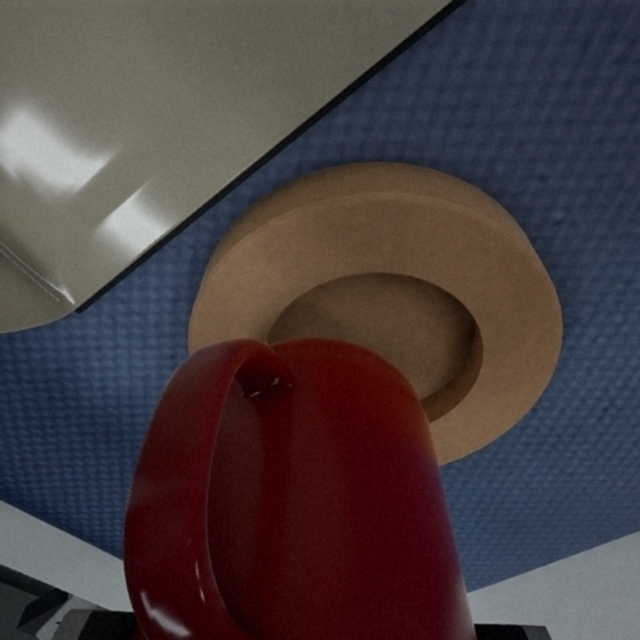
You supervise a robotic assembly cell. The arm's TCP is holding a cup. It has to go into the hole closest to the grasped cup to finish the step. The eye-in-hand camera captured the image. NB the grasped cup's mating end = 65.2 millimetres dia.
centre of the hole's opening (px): (372, 364)
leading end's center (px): (315, 415)
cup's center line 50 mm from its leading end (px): (309, 576)
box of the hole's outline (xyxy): [263, 272, 483, 436]
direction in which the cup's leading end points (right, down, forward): [0.02, -0.59, 0.81]
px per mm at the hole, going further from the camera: 2.3
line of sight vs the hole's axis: 42.3 degrees
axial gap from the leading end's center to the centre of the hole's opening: 17 mm
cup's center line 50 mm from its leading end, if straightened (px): (310, 579)
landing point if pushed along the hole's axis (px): (317, 376)
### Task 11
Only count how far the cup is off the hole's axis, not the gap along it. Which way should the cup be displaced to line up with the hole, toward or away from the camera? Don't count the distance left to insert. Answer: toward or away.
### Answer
toward
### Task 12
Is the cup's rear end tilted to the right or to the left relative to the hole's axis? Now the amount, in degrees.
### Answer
left, 0.2 degrees
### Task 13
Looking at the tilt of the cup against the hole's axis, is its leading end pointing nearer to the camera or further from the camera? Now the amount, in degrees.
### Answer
further, 1.7 degrees
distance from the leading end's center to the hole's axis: 18 mm
